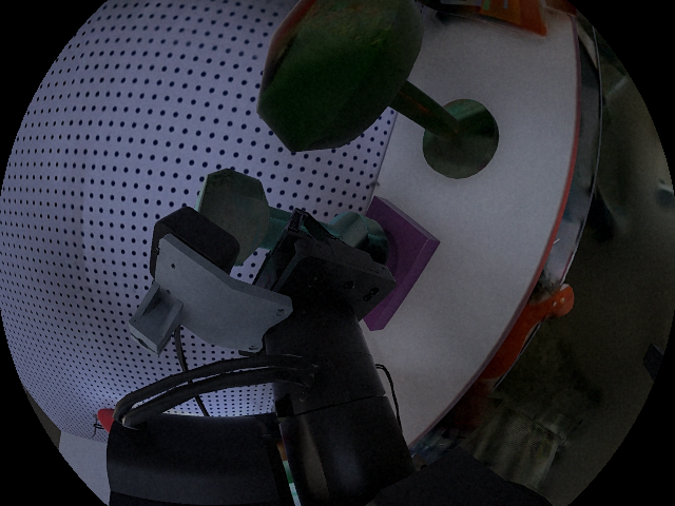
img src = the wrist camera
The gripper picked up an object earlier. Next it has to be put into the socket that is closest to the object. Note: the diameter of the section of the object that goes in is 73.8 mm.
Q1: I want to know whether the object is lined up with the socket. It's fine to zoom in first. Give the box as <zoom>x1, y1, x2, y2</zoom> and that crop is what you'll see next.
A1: <zoom>120, 120, 400, 400</zoom>
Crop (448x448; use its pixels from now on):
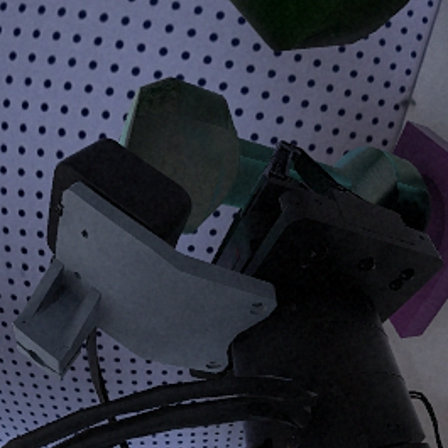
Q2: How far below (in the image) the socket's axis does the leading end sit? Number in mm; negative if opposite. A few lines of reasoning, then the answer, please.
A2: Leading end at [395, 212], socket at [407, 222]
Gap along the axis ≈ 12.9 mm
Pushed straight in, it lands at [408, 214]
Its miss has a component of 8.7 px toward the top of the picture
Scale that way ≈ 1.35 px/mm
Offset = 8.7 / 1.35 = 6.4 mm
=> -6.4
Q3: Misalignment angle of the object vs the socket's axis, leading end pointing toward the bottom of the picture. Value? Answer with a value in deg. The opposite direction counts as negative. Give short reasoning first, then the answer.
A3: Leading end at [395, 212]
50 mm back along its center line: [342, 199]
If it were straight, that would be at [334, 205]
The difference has a component of 6.6 px toward the top of the picture
At about 1.56 px/mm, that's 6.6 / 1.56 = 4.2 mm
Its tail end leans asin(4.2 / 50) = 5° that way, so its leading end points toward the bottom of the picture
=> 5
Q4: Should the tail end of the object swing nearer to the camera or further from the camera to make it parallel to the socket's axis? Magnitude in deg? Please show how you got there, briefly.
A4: If it were straight, the object would be seen about 52° from end-on
It's seen about 43° from end-on
Its tail end leans 52 - 43 = 9° nearer to the camera, so its leading end points further from the camera
=> further, 9°
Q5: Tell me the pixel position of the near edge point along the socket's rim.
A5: [445, 227]
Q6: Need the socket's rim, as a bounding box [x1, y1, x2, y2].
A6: [376, 171, 445, 275]
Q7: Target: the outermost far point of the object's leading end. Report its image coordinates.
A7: [364, 208]
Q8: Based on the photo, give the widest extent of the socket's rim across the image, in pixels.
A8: 105 px
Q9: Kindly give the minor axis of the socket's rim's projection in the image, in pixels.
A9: 68 px
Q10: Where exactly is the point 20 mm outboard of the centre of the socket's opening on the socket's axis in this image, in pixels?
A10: [386, 220]
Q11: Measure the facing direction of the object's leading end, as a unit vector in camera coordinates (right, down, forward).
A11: [0.75, 0.17, 0.64]
